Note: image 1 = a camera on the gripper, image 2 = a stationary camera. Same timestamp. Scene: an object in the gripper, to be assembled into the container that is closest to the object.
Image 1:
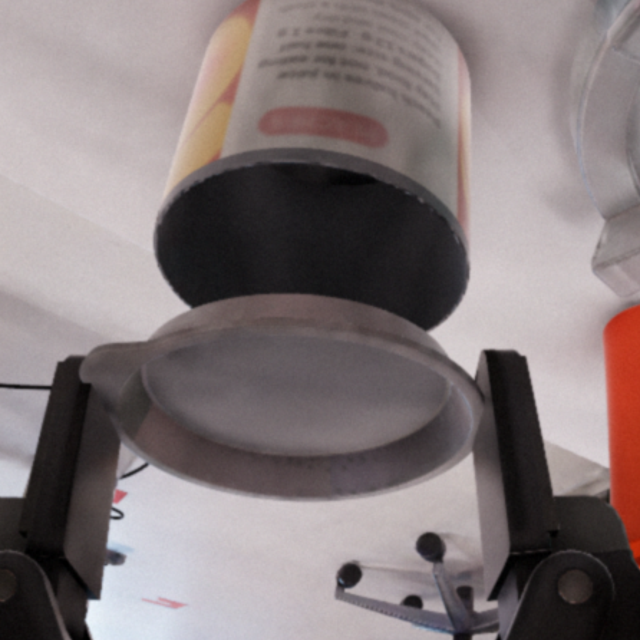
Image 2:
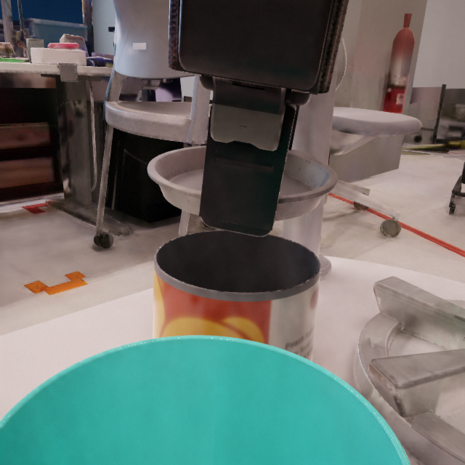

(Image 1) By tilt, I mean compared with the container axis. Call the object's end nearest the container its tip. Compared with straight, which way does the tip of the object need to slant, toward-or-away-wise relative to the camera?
Toward the camera
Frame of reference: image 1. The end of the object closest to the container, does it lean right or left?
It leans left.
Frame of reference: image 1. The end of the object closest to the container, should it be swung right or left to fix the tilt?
It should be swung right.
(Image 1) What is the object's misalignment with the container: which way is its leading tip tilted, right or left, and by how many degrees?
Left, 5 degrees
